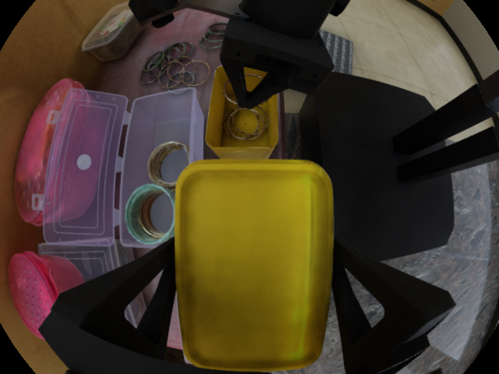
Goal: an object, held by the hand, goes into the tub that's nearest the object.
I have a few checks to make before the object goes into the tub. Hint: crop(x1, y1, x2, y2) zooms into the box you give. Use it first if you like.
crop(150, 50, 290, 190)
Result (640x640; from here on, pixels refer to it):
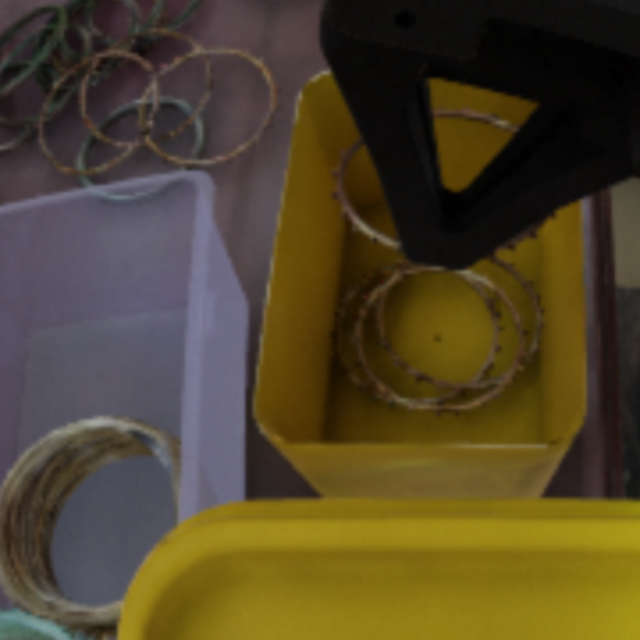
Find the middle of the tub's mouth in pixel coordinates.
(427, 232)
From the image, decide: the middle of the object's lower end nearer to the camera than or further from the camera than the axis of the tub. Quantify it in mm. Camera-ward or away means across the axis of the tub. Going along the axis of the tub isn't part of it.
Further, 1.8 mm
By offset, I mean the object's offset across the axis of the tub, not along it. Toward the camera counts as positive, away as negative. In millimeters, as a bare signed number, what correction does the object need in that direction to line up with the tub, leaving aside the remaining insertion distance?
1.8
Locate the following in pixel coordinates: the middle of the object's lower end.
(447, 181)
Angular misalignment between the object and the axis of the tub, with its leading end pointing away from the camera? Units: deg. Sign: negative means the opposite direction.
-10
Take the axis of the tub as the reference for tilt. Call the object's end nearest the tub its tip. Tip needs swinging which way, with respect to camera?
Away from the camera.
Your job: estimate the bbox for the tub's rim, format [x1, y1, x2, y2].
[254, 72, 581, 451]
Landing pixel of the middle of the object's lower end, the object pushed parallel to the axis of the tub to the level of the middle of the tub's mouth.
(449, 225)
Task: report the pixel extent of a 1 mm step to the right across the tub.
3.7
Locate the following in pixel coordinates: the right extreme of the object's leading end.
(563, 182)
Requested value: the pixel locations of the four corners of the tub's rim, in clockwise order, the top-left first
(305, 72), (572, 74), (581, 451), (254, 444)
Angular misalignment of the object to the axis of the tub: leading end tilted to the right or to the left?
Left
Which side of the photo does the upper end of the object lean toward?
The right.
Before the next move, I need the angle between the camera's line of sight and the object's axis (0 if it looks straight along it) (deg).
47 degrees
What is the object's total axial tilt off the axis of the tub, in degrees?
11 degrees
